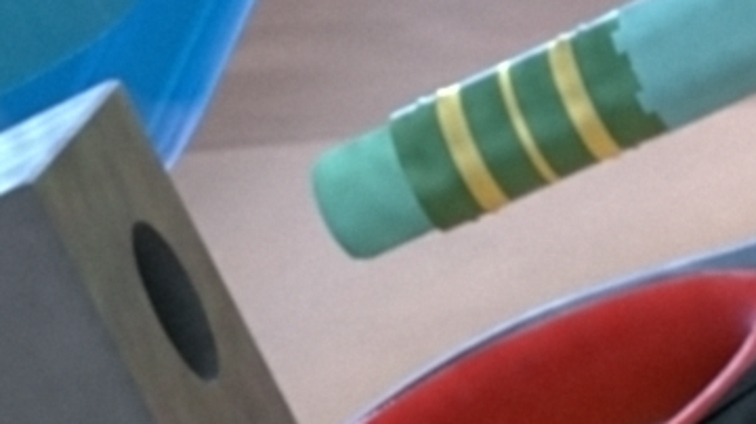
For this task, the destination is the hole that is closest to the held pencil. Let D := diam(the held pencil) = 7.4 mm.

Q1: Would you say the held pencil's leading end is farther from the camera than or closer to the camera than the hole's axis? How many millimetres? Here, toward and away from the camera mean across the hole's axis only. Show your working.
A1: Leading end at [330, 214], hole at [175, 301]
Gap along the axis ≈ 9.5 mm
Pushed straight in, it lands at [180, 285]
Its miss has a component of 11.5 px farther from the camera
Scale that way ≈ 4.8 px/mm
Offset = 11.5 / 4.8 = 2.4 mm
So: 2.4 mm farther

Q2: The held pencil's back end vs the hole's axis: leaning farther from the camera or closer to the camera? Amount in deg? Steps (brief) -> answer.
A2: Leading end at [330, 214]
20 mm back along its center line: [655, 66]
If it were straight, that would be at [652, 61]
The difference has a component of 0.9 px farther from the camera
At about 3.49 px/mm, that's 0.9 / 3.49 = 0.3 mm
Its back end leans asin(0.3 / 20) = 1° that way, so its leading end points closer to the camera
So: 1 deg farther

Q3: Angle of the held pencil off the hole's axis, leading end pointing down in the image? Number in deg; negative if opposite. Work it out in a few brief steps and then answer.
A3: Leading end at [330, 214]
20 mm back along its center line: [655, 66]
If it were straight, that would be at [652, 61]
The difference has a component of 5.4 px down in the image
At about 18.36 px/mm, that's 5.4 / 18.36 = 0.3 mm
Its back end leans asin(0.3 / 20) = 1° that way, so its leading end points up in the image
So: -1

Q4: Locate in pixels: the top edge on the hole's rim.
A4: [137, 220]

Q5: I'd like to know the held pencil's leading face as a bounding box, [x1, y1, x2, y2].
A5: [303, 161, 357, 267]

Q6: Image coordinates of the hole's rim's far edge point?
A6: [197, 291]

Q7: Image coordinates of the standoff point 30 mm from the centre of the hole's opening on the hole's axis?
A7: [659, 72]

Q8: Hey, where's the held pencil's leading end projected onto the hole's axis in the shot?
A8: [326, 230]

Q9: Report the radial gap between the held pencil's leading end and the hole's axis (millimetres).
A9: 2.5
